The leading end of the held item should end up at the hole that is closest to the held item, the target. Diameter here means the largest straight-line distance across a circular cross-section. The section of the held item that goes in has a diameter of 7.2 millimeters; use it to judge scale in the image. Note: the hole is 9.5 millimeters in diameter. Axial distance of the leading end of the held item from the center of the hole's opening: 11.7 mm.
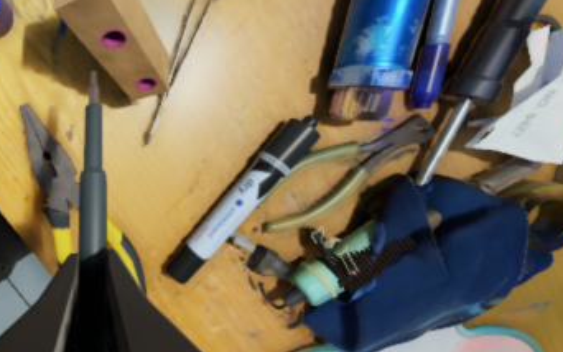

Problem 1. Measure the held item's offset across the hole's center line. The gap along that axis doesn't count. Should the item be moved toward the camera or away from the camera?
toward the camera
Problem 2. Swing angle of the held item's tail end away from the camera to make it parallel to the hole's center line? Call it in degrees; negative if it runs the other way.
2
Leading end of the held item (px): (93, 71)
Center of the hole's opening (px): (114, 39)
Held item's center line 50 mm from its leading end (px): (93, 181)
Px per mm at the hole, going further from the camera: 1.7
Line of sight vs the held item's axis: 53°
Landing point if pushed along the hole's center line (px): (94, 48)
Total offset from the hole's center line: 0.0099 m
